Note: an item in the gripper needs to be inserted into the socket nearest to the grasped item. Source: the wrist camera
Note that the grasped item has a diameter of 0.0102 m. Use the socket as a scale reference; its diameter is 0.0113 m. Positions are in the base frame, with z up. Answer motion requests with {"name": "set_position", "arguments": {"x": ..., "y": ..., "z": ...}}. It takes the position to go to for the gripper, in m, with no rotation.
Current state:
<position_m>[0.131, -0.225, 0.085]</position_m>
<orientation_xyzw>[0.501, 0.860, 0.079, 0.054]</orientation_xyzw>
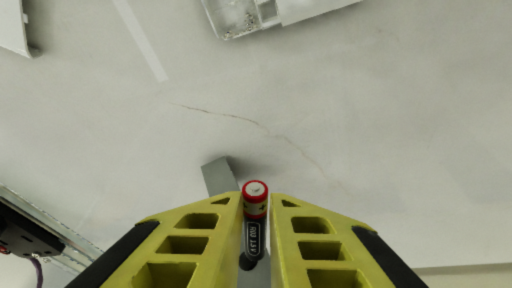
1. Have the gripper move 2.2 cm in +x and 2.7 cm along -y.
{"name": "set_position", "arguments": {"x": 0.153, "y": -0.252, "z": 0.085}}
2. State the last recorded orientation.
[0.501, 0.860, 0.079, 0.054]
